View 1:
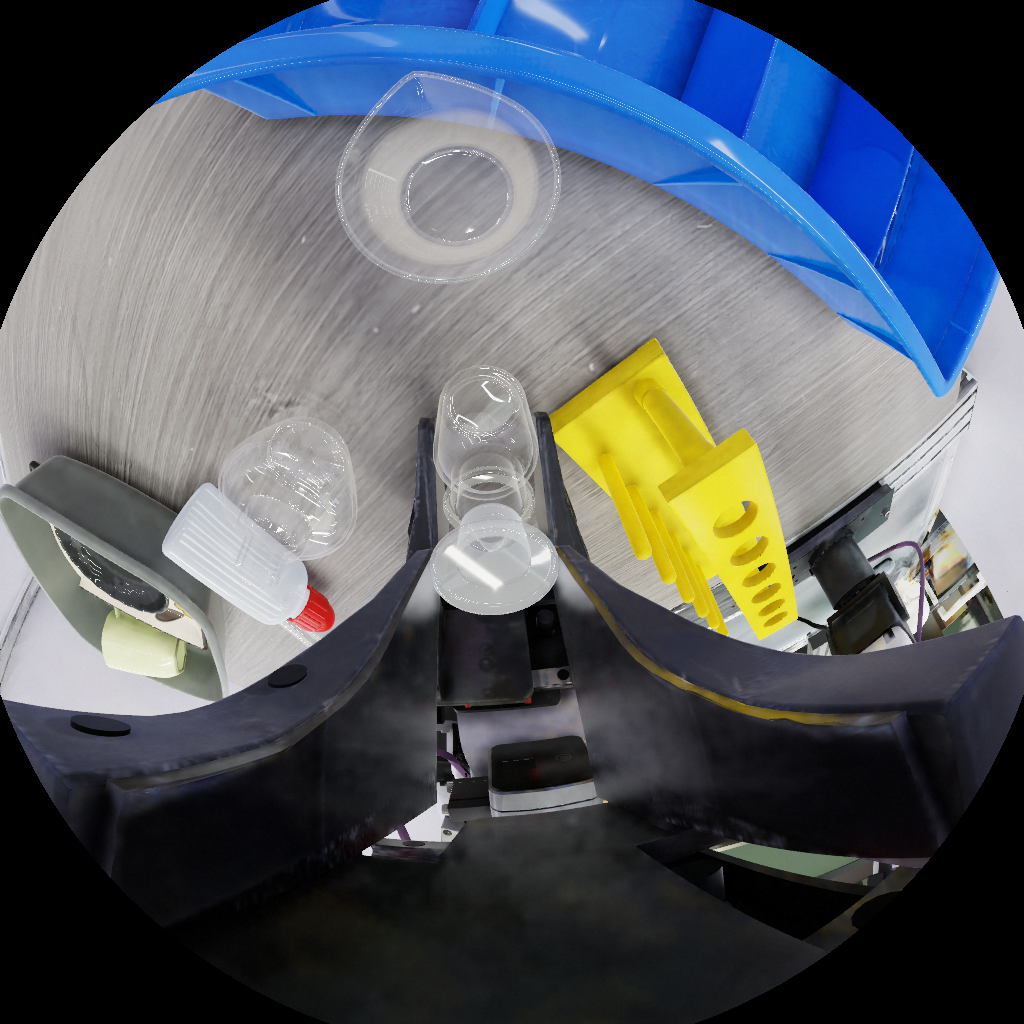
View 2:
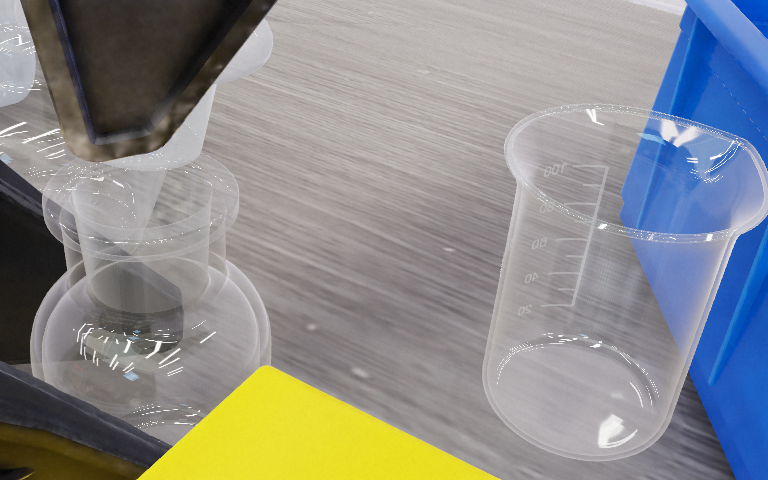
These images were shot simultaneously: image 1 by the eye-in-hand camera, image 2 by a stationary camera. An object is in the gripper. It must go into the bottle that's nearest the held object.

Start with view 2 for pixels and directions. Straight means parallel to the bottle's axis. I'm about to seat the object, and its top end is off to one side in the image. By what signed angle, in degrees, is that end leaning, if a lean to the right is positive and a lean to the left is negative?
9°
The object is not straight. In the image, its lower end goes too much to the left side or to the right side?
left
